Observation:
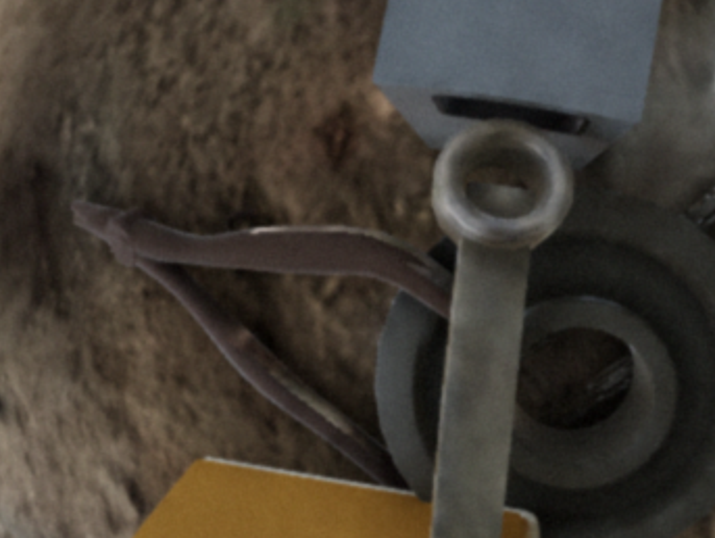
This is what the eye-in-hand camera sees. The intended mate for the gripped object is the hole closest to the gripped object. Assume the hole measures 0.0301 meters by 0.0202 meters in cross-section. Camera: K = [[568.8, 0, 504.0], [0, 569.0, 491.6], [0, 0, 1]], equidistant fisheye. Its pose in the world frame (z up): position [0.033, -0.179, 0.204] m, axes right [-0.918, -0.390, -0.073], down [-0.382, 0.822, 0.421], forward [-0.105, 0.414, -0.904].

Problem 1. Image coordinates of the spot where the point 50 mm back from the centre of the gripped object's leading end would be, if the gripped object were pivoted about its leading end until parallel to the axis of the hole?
(468, 352)

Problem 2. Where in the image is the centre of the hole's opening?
(511, 114)

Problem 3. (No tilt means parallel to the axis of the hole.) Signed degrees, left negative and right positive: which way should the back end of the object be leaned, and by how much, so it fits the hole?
-4°

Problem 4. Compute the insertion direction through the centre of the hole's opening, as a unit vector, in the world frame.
[0.23, -0.97, 0.00]

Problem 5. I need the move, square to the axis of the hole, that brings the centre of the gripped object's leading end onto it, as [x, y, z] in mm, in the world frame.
[-0.2, -0.1, -2.6]

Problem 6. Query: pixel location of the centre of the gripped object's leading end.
(505, 131)

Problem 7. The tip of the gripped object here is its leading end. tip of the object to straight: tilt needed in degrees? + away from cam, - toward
-17°

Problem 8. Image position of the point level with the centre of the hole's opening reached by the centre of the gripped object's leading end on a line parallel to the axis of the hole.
(509, 112)

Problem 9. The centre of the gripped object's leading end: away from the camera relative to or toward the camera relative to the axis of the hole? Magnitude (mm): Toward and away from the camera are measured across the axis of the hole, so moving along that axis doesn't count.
Can't tell exactly from this view: somewhere between 8.0 mm toward and 2.0 mm away. A closer look or another angle would help.

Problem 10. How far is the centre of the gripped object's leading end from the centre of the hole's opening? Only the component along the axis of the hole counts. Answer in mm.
4.6 mm

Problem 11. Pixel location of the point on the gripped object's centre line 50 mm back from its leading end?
(484, 358)

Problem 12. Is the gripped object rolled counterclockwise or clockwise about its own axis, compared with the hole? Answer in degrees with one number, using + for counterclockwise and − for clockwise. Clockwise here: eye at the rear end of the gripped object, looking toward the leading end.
-8

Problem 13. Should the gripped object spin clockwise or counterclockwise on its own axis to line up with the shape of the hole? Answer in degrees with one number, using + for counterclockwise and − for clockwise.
+8
